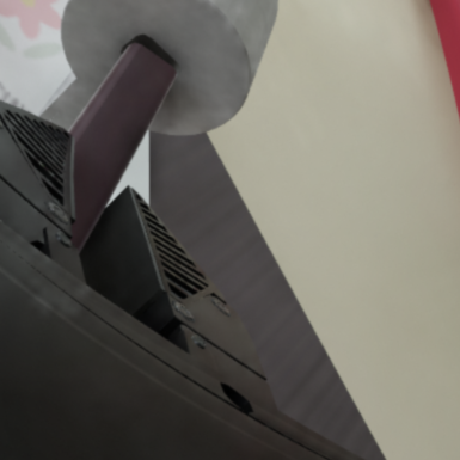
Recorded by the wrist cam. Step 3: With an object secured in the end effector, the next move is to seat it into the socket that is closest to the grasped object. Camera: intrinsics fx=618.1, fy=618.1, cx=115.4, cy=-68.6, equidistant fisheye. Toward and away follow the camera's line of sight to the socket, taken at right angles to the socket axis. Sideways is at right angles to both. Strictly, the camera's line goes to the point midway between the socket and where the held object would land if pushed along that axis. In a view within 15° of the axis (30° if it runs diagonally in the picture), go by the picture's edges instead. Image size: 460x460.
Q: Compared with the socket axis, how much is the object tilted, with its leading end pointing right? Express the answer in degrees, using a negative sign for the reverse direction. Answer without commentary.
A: 0

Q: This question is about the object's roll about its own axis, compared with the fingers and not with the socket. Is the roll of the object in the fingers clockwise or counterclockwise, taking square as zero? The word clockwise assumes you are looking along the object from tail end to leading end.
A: Counterclockwise

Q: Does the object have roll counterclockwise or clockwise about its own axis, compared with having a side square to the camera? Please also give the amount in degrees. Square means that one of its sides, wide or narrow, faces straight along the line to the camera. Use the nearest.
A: 6° clockwise

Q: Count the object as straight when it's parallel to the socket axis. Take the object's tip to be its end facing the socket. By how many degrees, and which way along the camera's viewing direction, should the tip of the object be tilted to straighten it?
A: 7° toward the camera

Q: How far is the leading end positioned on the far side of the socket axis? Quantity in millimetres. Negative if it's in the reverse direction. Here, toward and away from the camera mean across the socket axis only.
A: -0.8

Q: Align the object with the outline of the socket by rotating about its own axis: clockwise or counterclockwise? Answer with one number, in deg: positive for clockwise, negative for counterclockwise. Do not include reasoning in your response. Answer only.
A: 11

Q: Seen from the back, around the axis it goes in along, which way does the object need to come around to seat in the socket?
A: Clockwise
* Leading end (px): [146, 69]
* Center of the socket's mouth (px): [150, 61]
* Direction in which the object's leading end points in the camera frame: [0.36, -0.34, 0.87]

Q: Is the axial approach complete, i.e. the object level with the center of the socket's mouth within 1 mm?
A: No
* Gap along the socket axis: 5.6 mm
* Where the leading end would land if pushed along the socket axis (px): [151, 60]
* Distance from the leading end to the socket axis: 0.8 mm
